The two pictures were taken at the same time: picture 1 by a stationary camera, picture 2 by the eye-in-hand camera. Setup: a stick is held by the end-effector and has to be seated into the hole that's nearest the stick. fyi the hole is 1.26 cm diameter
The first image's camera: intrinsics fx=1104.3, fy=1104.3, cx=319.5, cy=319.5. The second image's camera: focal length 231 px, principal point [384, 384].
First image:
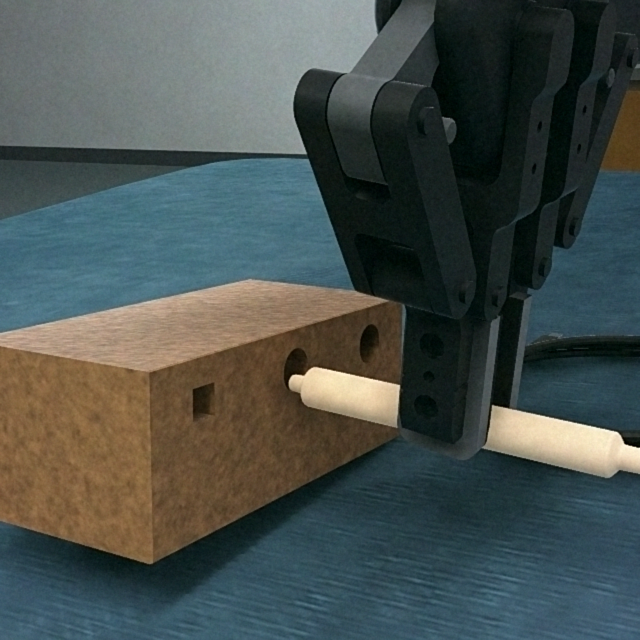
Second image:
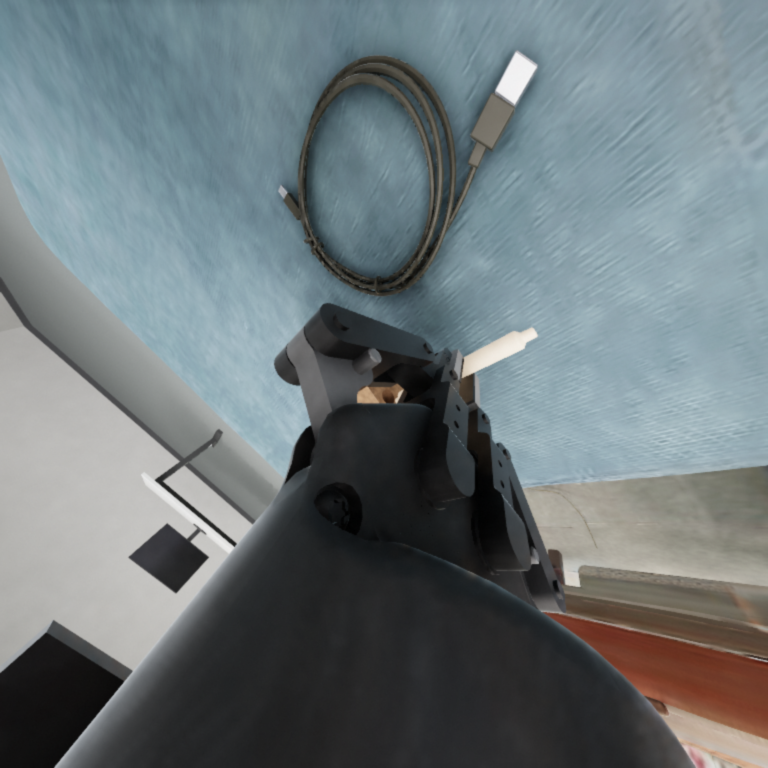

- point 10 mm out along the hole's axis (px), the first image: [326, 374]
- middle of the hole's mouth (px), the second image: [388, 397]
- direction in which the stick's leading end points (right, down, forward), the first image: [-0.84, -0.16, 0.52]
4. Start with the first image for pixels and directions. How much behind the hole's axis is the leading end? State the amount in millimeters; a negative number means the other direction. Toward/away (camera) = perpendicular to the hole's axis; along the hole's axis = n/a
-5.5
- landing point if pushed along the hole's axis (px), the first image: [283, 380]
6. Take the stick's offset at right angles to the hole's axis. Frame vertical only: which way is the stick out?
Toward the bottom
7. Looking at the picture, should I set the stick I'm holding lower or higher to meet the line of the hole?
higher
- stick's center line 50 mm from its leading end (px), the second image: [452, 373]
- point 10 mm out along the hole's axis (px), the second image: [397, 392]
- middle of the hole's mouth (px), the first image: [296, 370]
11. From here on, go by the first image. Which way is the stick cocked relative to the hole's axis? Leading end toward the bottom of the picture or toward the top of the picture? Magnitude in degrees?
up, 3.0°
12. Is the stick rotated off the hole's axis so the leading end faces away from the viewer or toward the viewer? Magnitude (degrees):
toward, 0.1°
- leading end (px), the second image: [396, 401]
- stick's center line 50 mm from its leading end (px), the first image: [454, 419]
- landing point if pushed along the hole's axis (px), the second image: [394, 402]
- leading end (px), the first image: [291, 382]
